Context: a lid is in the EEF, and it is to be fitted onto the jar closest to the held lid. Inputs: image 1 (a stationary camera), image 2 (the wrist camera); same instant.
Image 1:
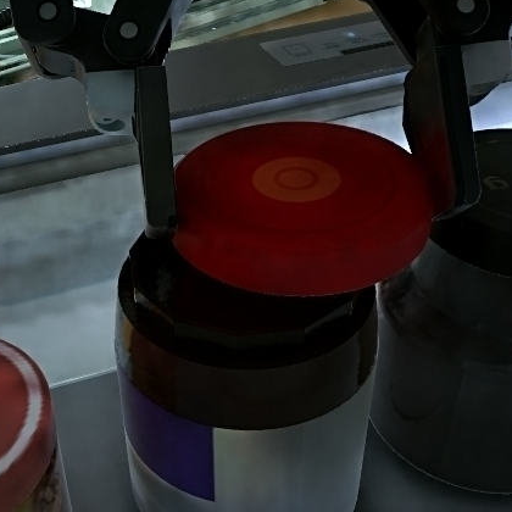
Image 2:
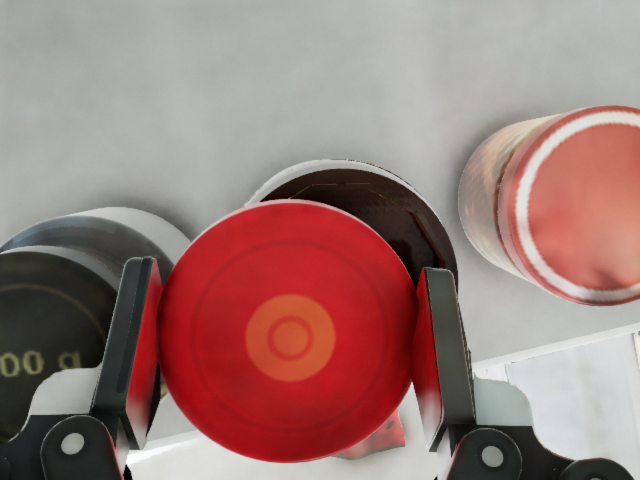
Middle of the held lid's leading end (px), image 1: (294, 216)
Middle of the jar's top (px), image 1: (244, 256)
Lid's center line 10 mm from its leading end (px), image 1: (296, 182)
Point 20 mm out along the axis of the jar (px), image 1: (245, 187)
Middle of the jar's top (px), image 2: (344, 292)
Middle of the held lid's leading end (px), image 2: (289, 326)
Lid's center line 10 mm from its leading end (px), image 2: (290, 337)
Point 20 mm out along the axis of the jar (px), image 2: (351, 309)
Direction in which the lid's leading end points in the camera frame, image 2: [-0.06, -0.13, 0.99]
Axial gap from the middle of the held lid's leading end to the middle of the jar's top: 5 mm
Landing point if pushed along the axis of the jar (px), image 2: (289, 321)
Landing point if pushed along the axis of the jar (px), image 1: (293, 233)
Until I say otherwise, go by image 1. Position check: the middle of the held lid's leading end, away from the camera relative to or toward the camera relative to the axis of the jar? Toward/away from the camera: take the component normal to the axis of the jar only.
Away
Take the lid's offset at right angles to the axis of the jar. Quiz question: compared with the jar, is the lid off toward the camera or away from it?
Away from it
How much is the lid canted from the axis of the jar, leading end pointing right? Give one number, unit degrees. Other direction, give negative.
+1
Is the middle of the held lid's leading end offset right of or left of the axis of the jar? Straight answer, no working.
Right
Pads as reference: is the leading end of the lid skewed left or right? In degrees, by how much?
Right, 2 deg
